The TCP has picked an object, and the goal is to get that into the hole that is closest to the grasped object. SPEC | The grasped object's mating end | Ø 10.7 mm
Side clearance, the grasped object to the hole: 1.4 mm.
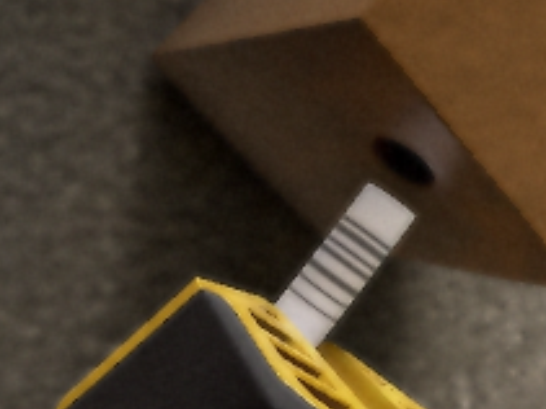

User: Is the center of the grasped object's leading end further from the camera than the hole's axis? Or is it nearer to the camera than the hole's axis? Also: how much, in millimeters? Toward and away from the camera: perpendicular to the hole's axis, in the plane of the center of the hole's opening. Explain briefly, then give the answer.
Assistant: Leading end at (391, 200), hole at (402, 162)
Gap along the axis ≈ 5.5 mm
Pushed straight in, it lands at (407, 177)
Its miss has a component of 9.6 px further from the camera
Scale that way ≈ 2.04 px/mm
Offset = 9.6 / 2.04 = 4.7 mm
=> 4.7 mm further
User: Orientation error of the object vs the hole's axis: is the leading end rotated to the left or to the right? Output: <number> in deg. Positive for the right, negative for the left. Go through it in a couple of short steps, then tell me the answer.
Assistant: Leading end at (391, 200)
20 mm back along its center line: (326, 286)
If it were straight, that would be at (329, 285)
The difference has a component of 1.6 px to the left
At about 5.56 px/mm, that's 1.6 / 5.56 = 0.3 mm
Its tail end leans asin(0.3 / 20) = 1° that way, so its leading end points to the right
=> 1
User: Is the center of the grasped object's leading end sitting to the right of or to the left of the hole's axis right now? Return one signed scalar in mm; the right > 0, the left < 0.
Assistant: 2.4
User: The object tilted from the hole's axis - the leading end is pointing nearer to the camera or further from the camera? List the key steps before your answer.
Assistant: If it were straight, the object would be seen about 70° from end-on
It's seen about 85° from end-on
Its tail end leans 85 - 70 = 15° further from the camera, so its leading end points nearer to the camera
=> Nearer
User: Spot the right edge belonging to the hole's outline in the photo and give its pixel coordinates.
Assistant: (433, 183)
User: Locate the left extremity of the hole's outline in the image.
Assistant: (372, 140)
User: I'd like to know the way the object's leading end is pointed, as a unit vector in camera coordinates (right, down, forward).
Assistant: [0.60, -0.76, 0.23]
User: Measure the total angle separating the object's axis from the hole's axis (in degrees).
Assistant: 15
